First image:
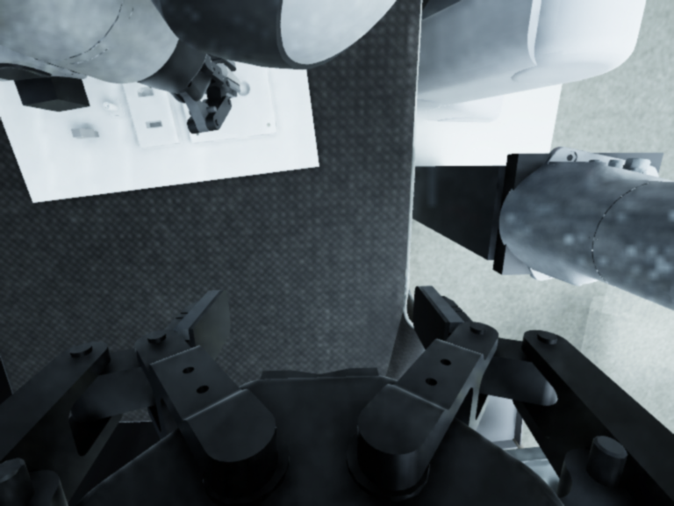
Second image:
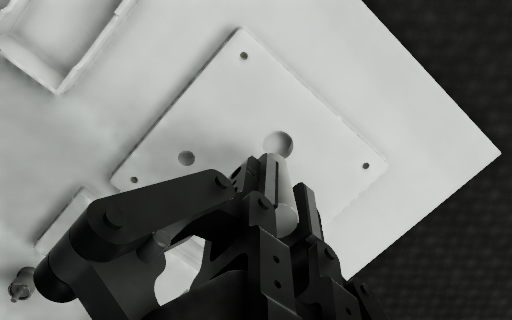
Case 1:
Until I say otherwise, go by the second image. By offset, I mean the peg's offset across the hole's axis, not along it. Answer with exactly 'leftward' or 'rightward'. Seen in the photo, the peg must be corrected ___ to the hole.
rightward

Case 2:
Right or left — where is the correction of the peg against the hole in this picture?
Right

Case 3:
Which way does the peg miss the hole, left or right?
left

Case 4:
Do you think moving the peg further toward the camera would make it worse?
No

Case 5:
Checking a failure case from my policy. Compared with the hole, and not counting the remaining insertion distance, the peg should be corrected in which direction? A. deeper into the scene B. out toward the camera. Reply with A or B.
B

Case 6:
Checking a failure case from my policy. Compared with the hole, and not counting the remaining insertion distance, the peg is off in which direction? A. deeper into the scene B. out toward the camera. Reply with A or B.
A
